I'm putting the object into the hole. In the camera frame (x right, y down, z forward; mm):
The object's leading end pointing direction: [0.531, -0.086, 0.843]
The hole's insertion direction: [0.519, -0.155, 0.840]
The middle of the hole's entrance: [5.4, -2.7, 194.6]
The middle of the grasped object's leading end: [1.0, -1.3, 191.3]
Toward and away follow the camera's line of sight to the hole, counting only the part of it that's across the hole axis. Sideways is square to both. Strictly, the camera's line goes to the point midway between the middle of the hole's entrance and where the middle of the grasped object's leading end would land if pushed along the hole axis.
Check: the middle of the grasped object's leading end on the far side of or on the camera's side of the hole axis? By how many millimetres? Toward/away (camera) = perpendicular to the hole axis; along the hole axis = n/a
Far side, 2 mm
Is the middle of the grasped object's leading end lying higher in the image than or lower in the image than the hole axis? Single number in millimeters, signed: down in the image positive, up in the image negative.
0
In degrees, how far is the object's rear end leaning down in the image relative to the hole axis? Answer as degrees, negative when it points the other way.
-4.0
